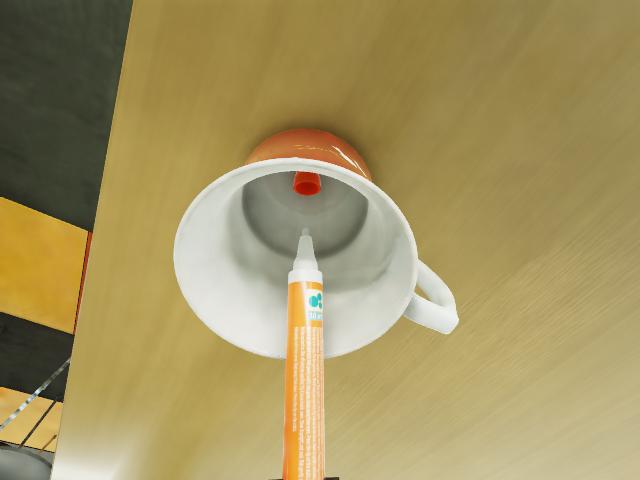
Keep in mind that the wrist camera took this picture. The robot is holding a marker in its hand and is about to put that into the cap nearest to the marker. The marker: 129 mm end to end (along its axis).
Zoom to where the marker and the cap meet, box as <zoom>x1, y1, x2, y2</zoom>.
<zoom>230, 160, 360, 290</zoom>
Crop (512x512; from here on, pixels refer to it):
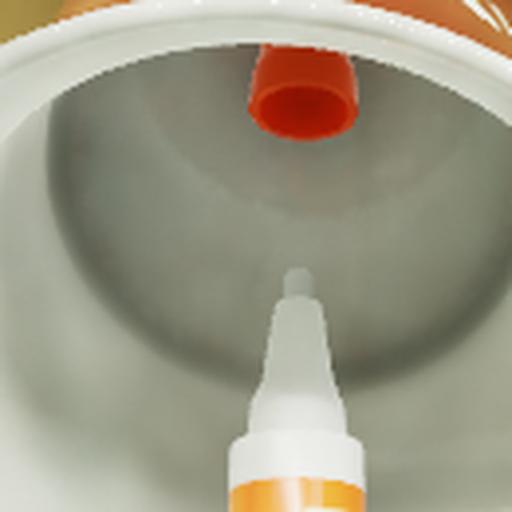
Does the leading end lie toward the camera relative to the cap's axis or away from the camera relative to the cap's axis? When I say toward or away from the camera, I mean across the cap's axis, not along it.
Away
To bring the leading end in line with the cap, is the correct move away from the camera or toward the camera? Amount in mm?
Toward, 2.4 mm
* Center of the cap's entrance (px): (303, 111)
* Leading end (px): (298, 271)
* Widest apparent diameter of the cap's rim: 91 px
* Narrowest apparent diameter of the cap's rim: 49 px
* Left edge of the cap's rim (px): (257, 110)
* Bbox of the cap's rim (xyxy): [258, 85, 349, 135]
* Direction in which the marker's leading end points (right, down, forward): [-0.01, -0.92, 0.40]
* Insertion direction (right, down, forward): [0.00, -0.93, 0.37]
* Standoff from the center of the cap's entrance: 23.5 mm
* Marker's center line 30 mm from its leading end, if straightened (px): (294, 492)
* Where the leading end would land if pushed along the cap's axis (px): (301, 120)
